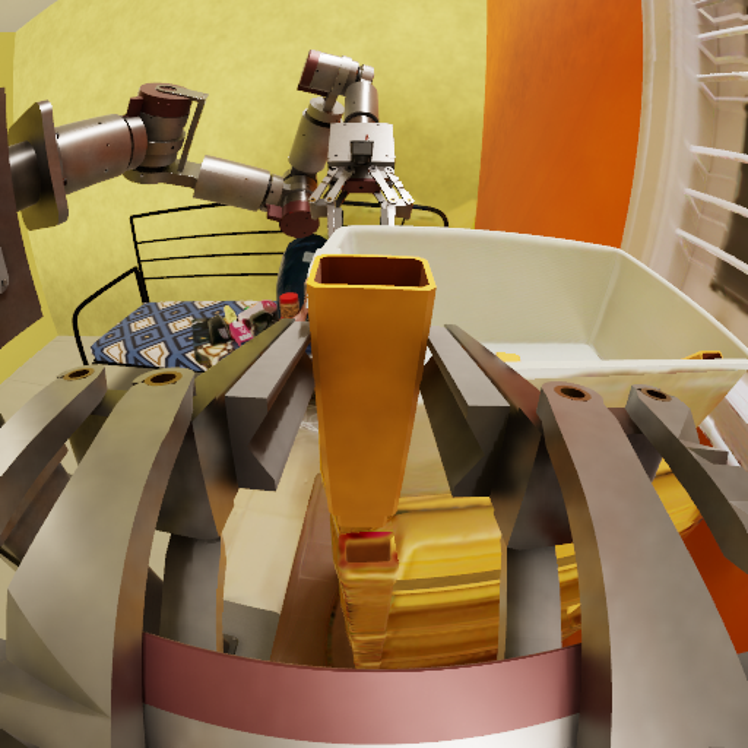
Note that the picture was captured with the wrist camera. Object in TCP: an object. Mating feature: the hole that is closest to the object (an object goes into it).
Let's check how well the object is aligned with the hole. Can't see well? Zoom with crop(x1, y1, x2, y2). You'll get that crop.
crop(200, 330, 500, 630)
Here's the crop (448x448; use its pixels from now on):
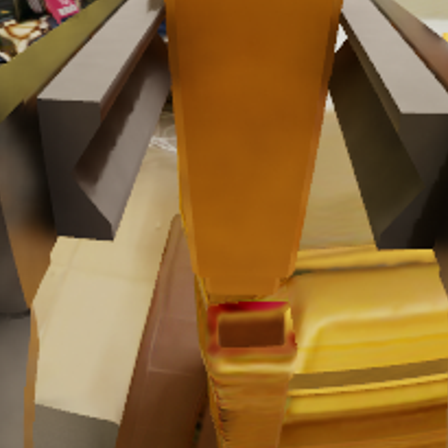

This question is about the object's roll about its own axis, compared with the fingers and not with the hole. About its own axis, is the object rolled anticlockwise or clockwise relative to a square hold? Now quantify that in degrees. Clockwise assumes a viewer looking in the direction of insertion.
1.1 deg anticlockwise

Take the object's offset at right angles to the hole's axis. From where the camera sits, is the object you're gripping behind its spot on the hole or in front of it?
Behind

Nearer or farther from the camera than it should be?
farther

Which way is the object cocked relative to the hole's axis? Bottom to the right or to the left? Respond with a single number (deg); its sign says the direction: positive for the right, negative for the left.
-1.2

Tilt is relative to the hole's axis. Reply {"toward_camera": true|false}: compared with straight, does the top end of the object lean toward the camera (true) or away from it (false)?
{"toward_camera": true}

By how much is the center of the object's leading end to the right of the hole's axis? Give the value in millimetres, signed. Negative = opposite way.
-4

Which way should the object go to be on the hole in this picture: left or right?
right
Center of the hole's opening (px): (251, 329)
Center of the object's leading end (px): (242, 275)
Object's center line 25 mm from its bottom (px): (243, 241)
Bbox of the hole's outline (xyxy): [217, 310, 286, 348]
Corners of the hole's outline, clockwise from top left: (217, 311), (283, 310), (286, 346), (217, 348)
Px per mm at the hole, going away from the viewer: 2.1
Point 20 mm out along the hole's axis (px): (251, 304)
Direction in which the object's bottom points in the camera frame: [-0.04, 0.75, 0.66]
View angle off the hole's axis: 28.3 deg
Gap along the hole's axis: 30 mm
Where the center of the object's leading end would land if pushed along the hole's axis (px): (242, 314)
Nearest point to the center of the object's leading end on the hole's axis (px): (251, 290)
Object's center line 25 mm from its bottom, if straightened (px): (241, 234)
